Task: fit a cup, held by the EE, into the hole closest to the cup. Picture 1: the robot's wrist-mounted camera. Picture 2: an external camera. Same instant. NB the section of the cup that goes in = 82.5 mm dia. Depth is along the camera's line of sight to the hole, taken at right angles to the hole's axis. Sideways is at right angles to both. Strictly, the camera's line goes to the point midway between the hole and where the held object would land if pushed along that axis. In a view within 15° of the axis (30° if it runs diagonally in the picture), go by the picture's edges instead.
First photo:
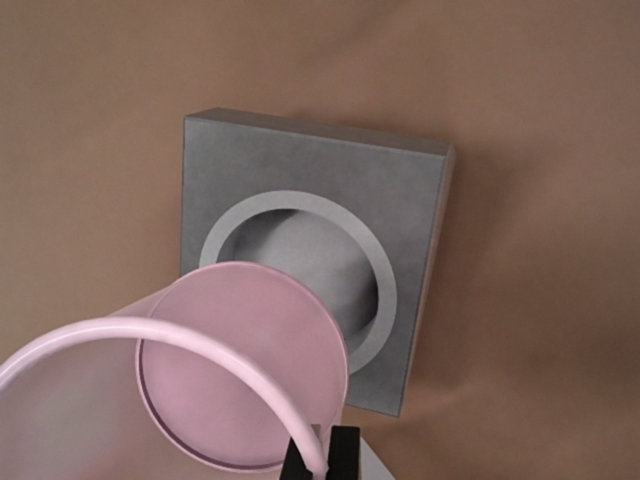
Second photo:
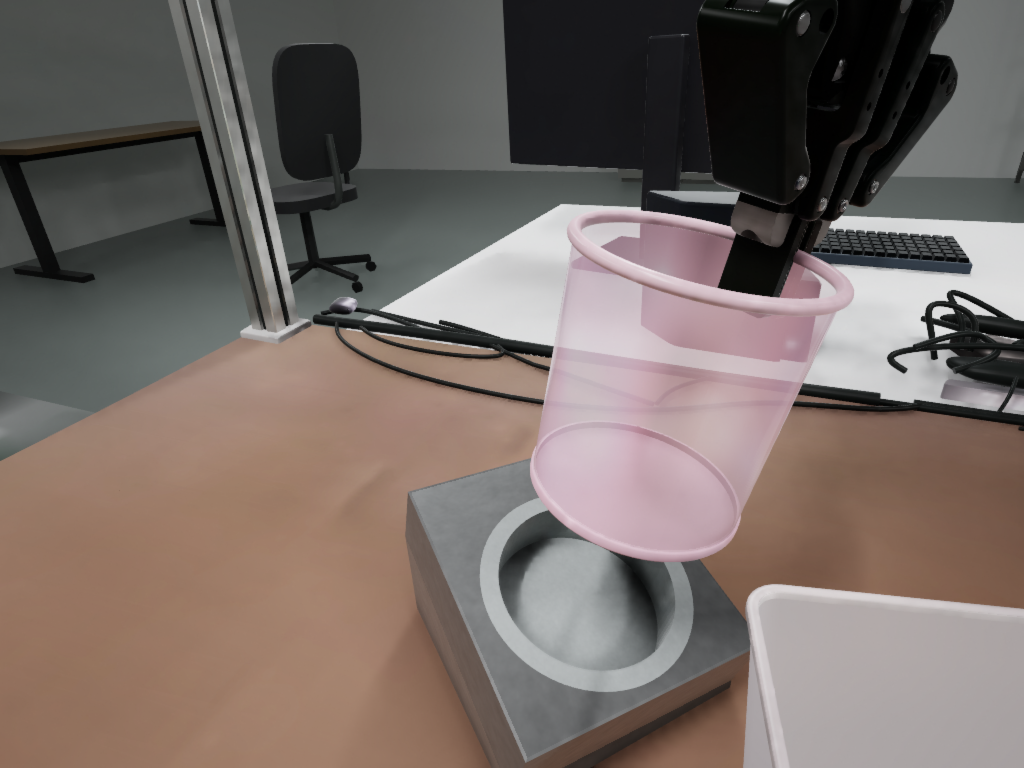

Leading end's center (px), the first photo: (242, 367)
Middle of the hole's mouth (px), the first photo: (293, 291)
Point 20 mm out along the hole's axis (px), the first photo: (280, 308)
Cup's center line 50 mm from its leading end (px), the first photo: (200, 424)
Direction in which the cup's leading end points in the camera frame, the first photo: [0.12, -0.14, 0.98]
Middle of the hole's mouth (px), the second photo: (587, 580)
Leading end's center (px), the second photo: (632, 486)
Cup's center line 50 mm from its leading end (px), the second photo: (667, 375)
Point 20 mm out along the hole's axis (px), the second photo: (597, 556)
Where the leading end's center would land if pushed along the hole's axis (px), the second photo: (591, 581)
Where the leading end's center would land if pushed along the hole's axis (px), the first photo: (296, 294)
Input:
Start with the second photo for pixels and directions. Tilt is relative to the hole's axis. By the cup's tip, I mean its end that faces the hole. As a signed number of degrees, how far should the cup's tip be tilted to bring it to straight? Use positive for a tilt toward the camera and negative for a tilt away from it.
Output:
-12.1°
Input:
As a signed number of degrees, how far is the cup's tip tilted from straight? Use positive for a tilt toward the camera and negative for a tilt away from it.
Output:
+12.1°
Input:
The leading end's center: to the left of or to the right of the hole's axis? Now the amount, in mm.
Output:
Right, 2 mm
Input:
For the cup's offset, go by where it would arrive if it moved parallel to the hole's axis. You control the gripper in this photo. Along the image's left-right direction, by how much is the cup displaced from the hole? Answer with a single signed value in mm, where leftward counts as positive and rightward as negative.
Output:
-2 mm
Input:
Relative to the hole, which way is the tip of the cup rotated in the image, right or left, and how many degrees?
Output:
Right, 4.6 degrees
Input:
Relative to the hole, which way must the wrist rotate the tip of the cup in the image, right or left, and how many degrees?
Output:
Left, 4.6 degrees
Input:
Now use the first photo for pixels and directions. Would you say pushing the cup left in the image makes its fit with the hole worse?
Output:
No
